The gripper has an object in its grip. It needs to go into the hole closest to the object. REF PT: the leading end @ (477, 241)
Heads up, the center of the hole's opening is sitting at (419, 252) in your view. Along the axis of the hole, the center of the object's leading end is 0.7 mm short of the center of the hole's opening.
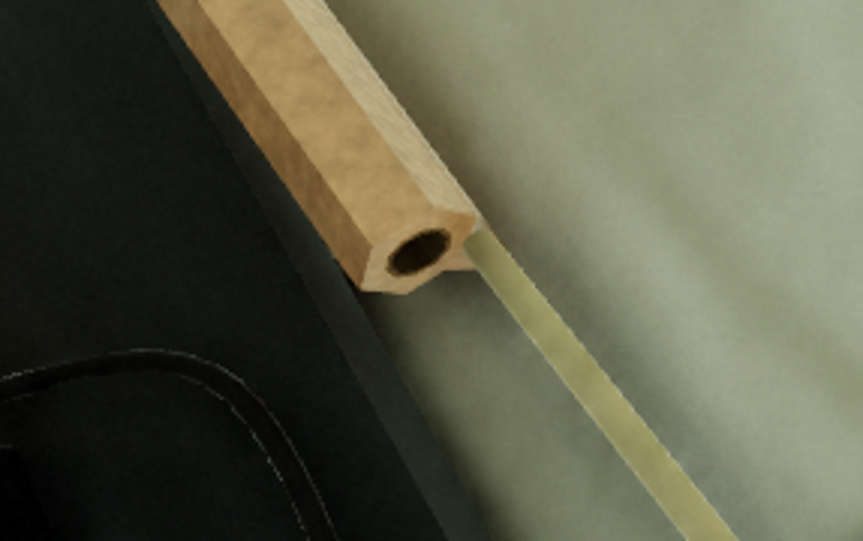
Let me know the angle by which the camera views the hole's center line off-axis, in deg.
61
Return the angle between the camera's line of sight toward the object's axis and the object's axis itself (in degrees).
57
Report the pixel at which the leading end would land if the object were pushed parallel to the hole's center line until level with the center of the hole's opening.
(473, 237)
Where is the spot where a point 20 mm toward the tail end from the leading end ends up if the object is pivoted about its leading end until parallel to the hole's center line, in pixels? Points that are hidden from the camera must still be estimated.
(564, 360)
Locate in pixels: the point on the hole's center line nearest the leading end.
(422, 257)
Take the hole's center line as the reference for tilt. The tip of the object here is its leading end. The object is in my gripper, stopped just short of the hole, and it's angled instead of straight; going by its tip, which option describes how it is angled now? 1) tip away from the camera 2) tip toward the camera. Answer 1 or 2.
1
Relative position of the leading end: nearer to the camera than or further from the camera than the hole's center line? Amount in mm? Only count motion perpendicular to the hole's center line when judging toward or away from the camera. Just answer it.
4 mm further
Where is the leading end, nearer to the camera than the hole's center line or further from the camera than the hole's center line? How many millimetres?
4 mm further
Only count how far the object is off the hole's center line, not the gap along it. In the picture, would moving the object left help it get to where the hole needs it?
Yes
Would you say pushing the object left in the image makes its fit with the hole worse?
No
